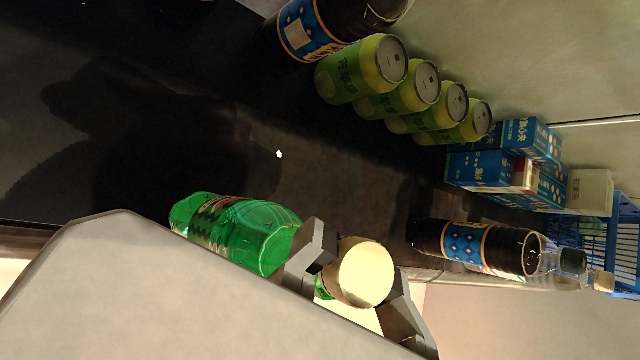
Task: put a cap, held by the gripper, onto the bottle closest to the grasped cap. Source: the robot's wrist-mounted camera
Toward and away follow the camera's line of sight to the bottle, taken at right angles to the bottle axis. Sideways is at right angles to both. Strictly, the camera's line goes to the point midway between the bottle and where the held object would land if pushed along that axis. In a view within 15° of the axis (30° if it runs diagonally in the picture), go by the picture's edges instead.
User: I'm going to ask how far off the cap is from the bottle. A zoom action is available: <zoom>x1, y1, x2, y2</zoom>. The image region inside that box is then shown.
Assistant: <zoom>260, 180, 400, 320</zoom>
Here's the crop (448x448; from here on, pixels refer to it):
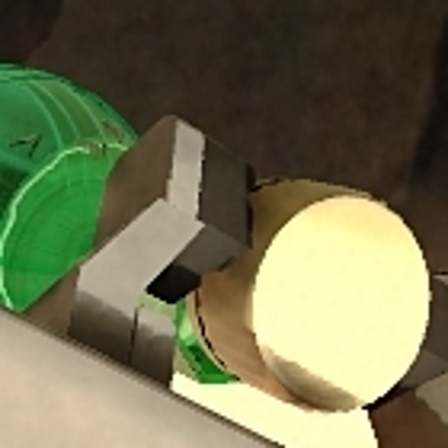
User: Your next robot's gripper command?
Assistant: Tilt the cap's rear end 13.1° away from the camera, pivoting on its leading end. Shift the cap 5.5 mm down in the image. Then guide it straight on.
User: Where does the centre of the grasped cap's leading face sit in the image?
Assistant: x=277, y=280
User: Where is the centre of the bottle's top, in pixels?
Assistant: x=238, y=305
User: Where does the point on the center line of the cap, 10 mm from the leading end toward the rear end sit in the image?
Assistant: x=311, y=291
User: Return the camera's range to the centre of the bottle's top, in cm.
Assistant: 16.6 cm
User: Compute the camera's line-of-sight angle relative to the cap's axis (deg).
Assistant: 30.7
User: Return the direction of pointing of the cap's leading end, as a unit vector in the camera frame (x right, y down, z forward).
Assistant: [-0.42, 0.09, 0.90]
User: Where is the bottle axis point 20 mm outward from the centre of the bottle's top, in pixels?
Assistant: x=329, y=341
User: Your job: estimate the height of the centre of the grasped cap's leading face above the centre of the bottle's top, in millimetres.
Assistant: 6.1
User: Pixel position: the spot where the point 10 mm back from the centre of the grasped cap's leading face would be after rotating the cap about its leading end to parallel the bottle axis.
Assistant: x=323, y=296
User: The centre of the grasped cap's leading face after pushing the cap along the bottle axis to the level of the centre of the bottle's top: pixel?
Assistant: x=251, y=271
